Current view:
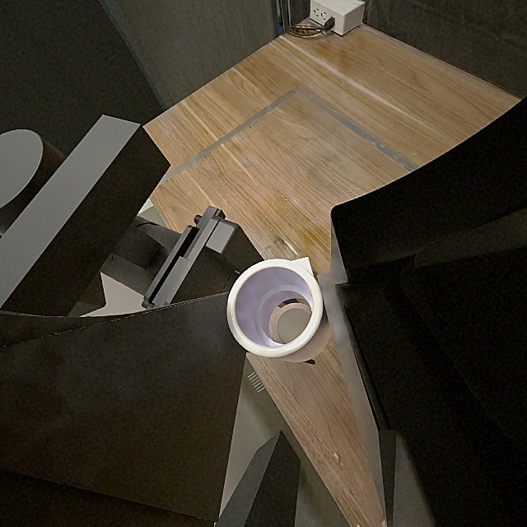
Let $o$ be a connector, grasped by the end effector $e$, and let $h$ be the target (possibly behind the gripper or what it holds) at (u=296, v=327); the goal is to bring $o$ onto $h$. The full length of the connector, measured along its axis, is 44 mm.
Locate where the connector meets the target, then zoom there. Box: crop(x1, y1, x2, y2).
crop(240, 280, 340, 380)
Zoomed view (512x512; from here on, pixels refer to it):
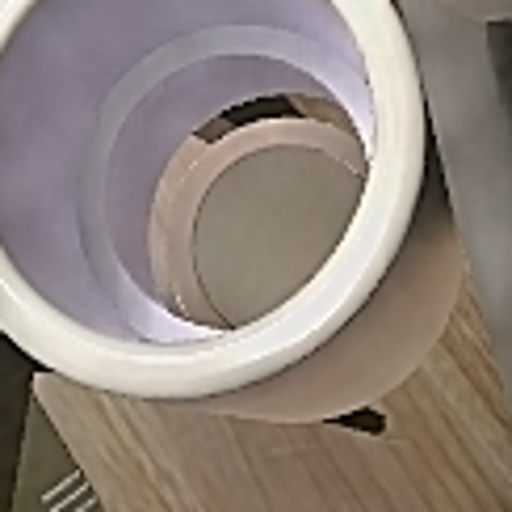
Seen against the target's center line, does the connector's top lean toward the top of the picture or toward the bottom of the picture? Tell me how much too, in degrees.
up, 4 deg
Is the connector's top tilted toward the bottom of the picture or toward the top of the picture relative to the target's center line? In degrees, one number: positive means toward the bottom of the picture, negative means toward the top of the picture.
-4
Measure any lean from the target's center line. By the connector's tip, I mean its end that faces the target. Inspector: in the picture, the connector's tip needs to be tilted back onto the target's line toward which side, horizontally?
Left
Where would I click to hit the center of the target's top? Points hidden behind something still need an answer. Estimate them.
[289, 244]
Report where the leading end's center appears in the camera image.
[285, 234]
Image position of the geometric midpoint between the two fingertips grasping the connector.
[206, 55]
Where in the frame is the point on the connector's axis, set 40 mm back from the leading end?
[178, 136]
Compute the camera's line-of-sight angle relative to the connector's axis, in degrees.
14 deg
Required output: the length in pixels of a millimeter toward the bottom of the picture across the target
9.9
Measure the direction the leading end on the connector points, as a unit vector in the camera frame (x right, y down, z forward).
[0.30, 0.39, 0.87]
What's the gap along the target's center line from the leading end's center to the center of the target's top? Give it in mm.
Hard to tell when looking along the axis: probably 5 to 19 mm. A look from the side would settle it.
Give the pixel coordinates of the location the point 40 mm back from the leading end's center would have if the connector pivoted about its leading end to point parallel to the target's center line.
[249, 170]
